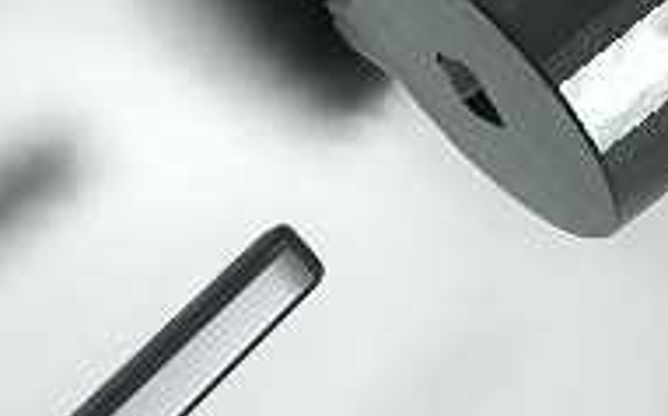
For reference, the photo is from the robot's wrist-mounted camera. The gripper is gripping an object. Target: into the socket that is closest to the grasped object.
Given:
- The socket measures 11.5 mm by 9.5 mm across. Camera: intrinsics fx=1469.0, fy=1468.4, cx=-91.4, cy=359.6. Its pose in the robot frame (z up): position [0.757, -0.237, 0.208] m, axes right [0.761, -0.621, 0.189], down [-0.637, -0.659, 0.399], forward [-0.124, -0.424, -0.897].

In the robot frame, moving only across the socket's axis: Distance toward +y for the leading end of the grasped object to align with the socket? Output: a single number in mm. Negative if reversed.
0
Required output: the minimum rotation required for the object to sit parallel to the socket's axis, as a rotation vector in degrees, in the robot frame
[0, -10, 0]
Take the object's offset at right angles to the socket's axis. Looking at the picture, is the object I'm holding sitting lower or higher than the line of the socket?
lower
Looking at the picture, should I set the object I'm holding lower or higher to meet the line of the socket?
higher
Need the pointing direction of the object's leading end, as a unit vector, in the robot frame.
[0.99, -0.01, -0.17]
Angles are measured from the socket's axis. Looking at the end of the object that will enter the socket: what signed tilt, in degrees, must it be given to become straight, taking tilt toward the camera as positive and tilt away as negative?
9°
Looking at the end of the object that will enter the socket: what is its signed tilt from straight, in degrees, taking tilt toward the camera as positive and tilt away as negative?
-9°
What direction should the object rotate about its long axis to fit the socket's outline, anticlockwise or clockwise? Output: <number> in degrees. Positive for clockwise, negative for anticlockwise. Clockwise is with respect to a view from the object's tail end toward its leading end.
14
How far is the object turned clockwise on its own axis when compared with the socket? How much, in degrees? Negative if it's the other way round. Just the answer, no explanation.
-14
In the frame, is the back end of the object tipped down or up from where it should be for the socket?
down
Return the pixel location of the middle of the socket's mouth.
[469, 90]
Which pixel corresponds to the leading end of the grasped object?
[305, 244]
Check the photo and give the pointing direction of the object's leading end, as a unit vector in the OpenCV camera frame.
[0.72, -0.69, 0.03]
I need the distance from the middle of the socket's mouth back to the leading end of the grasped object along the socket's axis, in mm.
29 mm
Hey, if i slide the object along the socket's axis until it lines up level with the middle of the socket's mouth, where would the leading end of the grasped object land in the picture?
[484, 98]
